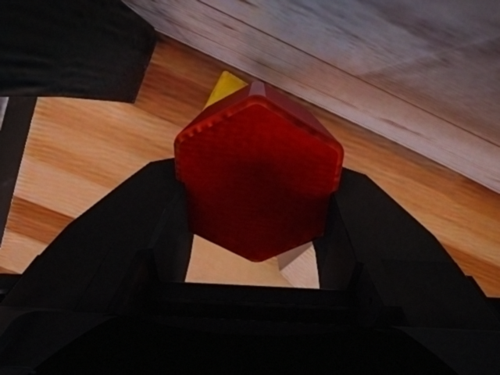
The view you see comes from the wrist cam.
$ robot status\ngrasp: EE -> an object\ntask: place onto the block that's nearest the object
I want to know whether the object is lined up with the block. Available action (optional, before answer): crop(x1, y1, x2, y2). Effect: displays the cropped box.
crop(60, 0, 330, 270)
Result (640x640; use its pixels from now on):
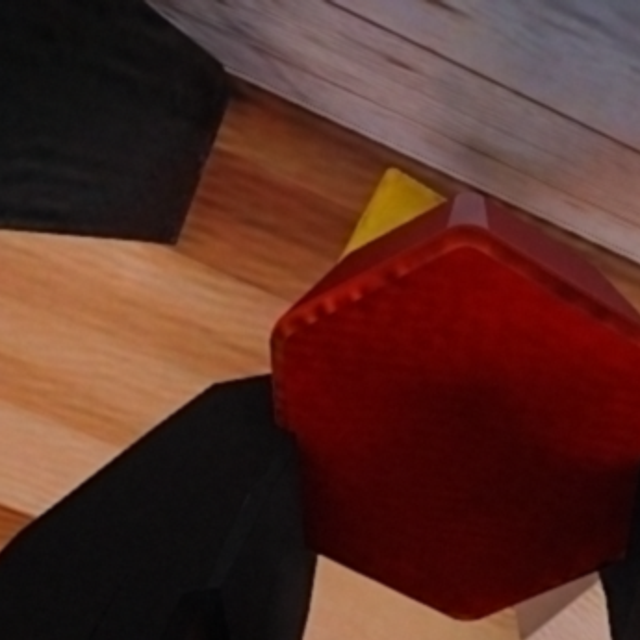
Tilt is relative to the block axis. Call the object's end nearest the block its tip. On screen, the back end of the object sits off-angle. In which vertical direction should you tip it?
Up
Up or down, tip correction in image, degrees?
Down 8°
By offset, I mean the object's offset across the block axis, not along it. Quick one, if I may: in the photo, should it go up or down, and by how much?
Up, 5.6 mm
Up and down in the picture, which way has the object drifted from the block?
Down
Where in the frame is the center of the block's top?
[423, 298]
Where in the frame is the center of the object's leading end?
[468, 339]
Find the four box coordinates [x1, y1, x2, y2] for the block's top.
[302, 166, 548, 419]
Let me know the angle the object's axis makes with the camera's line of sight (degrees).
15
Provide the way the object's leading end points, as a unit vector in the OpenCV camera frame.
[0.03, -0.40, 0.92]
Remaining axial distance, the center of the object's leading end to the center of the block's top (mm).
Unclear from nearly end-on: about 4 to 17 mm. A side view would settle it.
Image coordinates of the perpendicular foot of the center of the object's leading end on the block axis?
[422, 302]
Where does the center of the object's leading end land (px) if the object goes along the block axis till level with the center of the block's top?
[467, 334]
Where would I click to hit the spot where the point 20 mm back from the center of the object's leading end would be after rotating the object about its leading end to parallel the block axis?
[472, 360]
